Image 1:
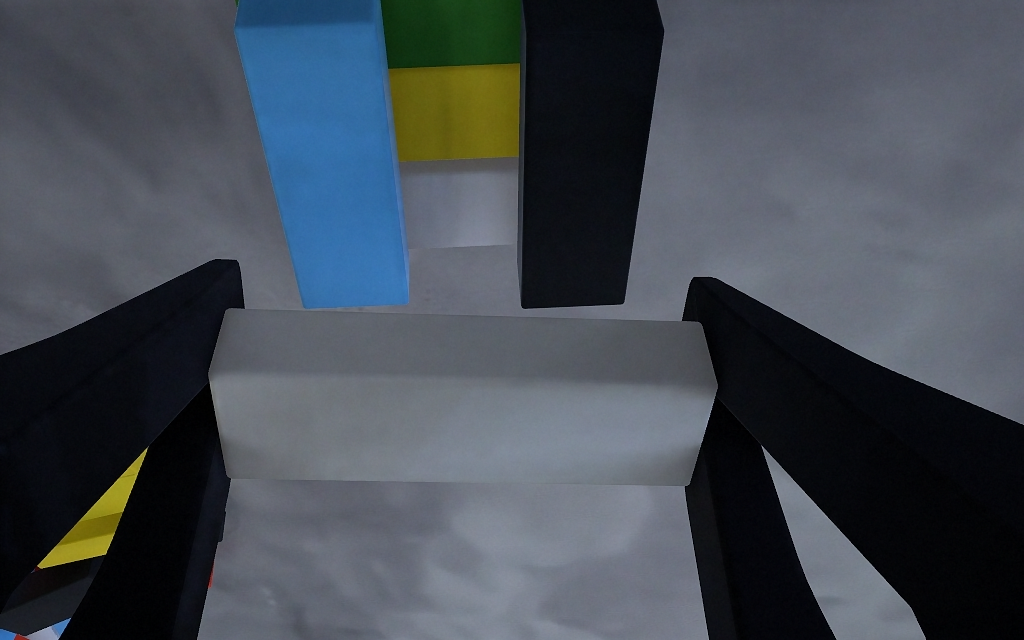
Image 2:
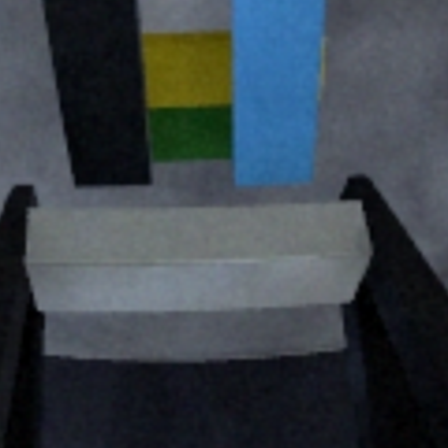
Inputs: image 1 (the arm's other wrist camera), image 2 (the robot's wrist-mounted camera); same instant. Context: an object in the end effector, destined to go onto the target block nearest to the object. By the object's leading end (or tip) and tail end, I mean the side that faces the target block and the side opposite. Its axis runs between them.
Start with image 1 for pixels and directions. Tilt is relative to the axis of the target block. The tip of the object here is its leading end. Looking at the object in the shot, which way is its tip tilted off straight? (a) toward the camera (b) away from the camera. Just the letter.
b

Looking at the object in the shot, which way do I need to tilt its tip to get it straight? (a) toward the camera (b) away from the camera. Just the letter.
a

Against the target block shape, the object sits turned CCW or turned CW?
CW

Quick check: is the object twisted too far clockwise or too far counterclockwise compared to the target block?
clockwise

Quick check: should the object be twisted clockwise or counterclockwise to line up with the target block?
counterclockwise

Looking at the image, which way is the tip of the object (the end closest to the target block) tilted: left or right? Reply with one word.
right

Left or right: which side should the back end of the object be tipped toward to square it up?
Right

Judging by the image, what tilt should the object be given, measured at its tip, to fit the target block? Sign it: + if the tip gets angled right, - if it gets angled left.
-2°
